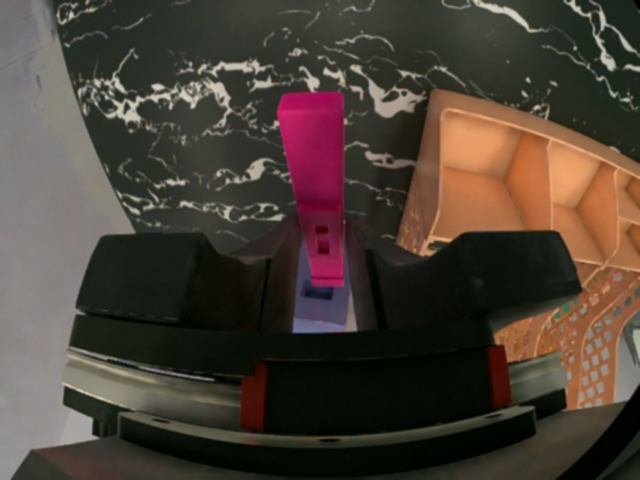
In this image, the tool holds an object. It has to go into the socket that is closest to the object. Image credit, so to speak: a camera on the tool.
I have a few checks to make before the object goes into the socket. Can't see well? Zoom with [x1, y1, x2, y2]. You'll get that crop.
[230, 160, 400, 330]
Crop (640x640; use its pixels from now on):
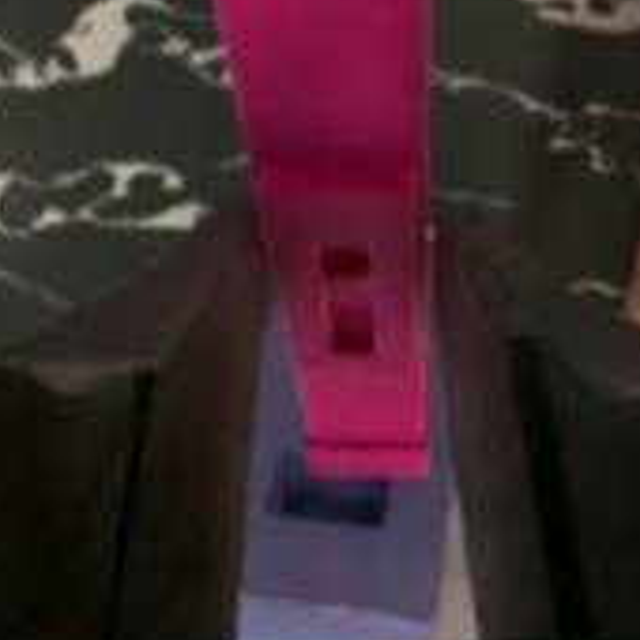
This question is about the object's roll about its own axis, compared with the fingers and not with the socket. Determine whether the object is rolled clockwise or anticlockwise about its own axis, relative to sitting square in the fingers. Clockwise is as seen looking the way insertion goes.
Clockwise
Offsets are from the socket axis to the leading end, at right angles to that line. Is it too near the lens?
Yes
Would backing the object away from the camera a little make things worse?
No
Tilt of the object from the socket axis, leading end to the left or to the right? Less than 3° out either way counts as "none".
none
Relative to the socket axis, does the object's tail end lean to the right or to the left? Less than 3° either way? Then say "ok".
ok
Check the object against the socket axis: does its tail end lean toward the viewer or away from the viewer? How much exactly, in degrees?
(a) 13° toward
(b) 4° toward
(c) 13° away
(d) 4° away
a
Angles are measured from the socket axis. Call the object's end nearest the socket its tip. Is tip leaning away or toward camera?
away
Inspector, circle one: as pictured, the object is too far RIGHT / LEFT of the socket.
Right
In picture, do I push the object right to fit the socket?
No
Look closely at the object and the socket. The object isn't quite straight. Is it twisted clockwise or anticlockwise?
anticlockwise
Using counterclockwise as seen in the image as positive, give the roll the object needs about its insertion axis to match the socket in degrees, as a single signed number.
-6
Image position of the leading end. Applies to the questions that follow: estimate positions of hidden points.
(370, 445)
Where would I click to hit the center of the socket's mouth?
(328, 487)
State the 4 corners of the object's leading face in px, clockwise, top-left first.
(315, 410), (429, 413), (427, 480), (310, 476)
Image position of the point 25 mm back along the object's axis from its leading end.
(366, 394)
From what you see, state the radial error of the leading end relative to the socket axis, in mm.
11 mm
